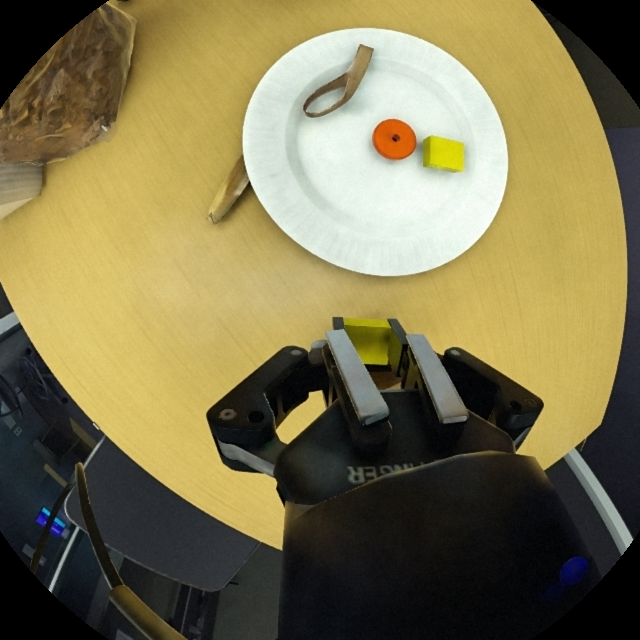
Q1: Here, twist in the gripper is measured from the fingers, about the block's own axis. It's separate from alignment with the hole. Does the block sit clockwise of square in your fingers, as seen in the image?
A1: Yes
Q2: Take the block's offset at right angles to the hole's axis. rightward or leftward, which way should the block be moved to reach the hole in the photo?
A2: rightward
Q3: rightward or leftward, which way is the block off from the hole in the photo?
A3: leftward
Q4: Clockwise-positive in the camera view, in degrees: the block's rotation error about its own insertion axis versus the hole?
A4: 6.1°
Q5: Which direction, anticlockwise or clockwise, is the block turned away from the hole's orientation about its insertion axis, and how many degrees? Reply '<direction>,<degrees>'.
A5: clockwise,6.1
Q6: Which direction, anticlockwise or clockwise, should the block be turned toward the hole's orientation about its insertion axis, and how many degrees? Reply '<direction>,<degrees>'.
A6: anticlockwise,6.1
